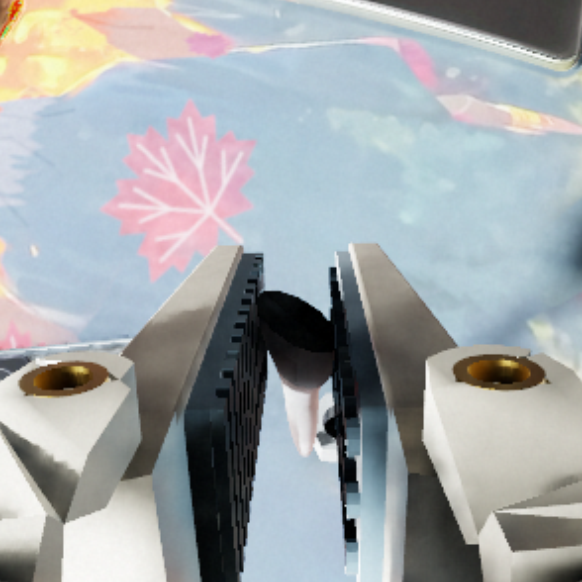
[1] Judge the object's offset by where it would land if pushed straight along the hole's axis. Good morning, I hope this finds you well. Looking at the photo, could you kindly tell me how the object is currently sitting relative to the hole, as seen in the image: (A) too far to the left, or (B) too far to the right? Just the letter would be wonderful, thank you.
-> A

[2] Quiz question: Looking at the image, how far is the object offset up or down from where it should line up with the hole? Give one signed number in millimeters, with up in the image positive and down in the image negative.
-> -7.3 mm

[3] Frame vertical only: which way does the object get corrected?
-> Toward the top

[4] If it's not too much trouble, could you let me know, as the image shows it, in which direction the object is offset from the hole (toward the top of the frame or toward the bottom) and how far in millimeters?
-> Toward the bottom of the frame, 7.3 mm
